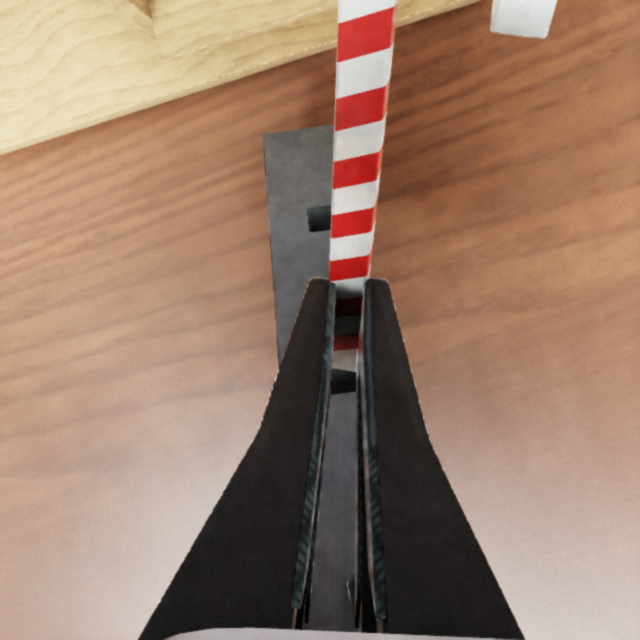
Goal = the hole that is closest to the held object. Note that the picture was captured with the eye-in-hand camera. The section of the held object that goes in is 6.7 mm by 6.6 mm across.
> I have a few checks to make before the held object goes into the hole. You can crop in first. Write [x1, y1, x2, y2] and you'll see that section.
[210, 240, 480, 510]
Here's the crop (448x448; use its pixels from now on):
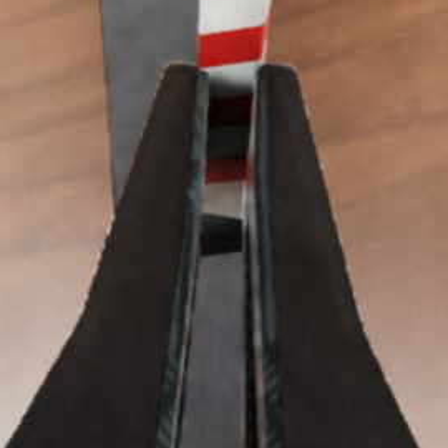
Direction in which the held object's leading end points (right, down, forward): [-0.01, 0.59, 0.81]
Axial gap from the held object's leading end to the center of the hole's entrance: 24 mm
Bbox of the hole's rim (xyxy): [187, 194, 259, 257]

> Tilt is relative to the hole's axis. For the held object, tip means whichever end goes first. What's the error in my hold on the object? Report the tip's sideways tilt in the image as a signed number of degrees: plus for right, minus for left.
-6°

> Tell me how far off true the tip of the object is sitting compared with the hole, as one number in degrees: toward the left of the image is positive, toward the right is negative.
6°

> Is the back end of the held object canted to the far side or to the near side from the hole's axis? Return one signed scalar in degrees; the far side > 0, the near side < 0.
1

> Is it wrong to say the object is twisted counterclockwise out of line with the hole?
Yes

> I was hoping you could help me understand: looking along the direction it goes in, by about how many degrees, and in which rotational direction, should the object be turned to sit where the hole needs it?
16° counterclockwise
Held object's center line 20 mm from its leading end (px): (229, 97)

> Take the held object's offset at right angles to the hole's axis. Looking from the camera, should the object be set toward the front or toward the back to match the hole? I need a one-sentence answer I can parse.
It should be set toward the back.

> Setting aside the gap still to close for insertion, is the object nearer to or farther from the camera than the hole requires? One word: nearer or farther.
nearer

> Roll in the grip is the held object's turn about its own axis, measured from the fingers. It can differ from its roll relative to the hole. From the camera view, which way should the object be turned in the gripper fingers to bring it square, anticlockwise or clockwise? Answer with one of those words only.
anticlockwise
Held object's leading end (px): (222, 195)
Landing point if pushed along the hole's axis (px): (233, 284)
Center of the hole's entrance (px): (222, 225)
